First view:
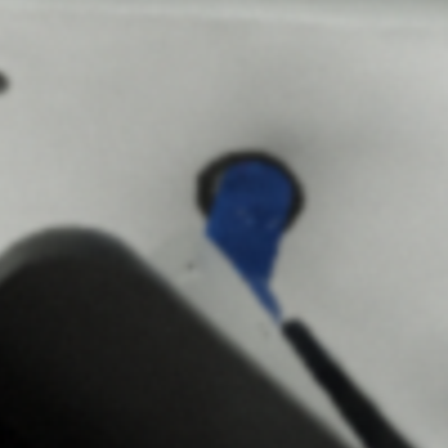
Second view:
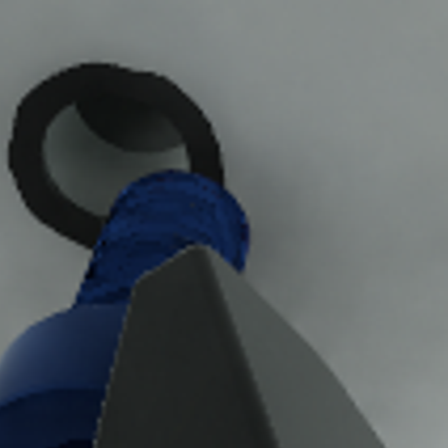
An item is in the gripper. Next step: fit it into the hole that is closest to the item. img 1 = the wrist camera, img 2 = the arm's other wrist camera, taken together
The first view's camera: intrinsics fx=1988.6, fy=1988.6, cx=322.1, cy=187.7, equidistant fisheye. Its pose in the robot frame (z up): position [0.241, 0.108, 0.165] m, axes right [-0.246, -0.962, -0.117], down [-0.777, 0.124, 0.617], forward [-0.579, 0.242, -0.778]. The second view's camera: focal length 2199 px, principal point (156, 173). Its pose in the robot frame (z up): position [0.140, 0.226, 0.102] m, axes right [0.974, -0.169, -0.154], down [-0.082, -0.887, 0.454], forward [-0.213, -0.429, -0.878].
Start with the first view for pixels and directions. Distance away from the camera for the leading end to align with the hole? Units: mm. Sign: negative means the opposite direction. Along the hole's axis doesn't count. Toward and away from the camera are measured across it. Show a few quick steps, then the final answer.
The first view: leading end at (256, 189), hole at (249, 195)
The second view: leading end at (178, 230), hole at (114, 161)
Let g be the gap along the axis, d the offset away from the first view's camera, and s the offset to the right in the first view
s ≈ 0.5 mm
In the first view it looks -0.9 mm out along the axis: 0.64 g + 0.77 d = -0.9
In the second view it looks 4.8 mm across the axis (right is positive): -1.0 d + 0.05 s = 4.8
Solving: g = 4.3 mm, d = -4.8 mm
Answer: 4.8
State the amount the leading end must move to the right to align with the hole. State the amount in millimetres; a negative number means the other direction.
-0.5
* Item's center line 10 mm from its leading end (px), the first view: (240, 246)
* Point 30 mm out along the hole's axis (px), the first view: (208, 374)
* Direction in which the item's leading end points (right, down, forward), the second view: [0.16, -0.43, 0.89]
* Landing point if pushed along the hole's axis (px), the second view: (189, 194)
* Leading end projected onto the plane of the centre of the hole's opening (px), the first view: (261, 165)
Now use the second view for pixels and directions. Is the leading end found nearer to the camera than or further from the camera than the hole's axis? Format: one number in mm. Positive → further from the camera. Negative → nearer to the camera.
0.5
